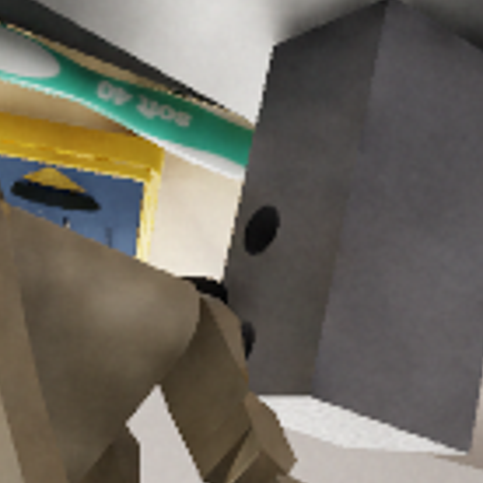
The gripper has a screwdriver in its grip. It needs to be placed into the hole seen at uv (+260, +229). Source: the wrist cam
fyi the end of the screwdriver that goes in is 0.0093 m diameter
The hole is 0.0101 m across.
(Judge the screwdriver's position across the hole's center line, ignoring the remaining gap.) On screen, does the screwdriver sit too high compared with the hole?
No

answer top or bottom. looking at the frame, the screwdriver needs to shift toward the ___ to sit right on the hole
top

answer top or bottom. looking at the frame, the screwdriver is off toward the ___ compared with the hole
bottom

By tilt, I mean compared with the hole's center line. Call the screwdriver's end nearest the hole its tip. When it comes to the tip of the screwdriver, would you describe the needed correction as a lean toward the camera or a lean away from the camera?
Toward

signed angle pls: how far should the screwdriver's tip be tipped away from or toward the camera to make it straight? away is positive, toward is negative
-13°
